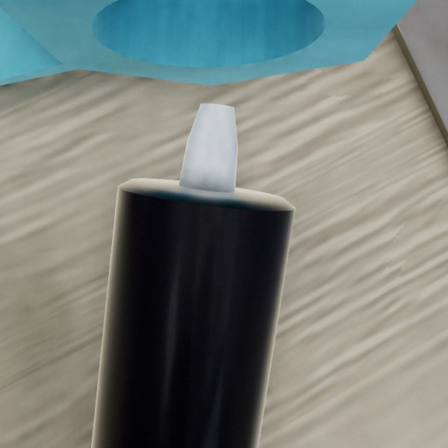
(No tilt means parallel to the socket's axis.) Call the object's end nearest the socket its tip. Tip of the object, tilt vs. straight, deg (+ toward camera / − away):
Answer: 7°
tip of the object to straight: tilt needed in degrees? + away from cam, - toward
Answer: +7°
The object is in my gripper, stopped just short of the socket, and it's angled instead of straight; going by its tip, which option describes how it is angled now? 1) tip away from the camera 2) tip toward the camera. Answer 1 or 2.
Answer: 2
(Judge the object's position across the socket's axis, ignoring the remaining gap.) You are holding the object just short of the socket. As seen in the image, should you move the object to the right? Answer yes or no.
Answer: No
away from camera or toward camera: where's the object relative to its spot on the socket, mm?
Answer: away from camera, 2.8 mm
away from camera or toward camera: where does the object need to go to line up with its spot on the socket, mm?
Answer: toward camera, 2.8 mm
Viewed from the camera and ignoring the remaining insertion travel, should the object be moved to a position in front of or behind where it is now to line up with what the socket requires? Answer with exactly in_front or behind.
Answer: in_front
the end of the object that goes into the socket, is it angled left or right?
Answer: right
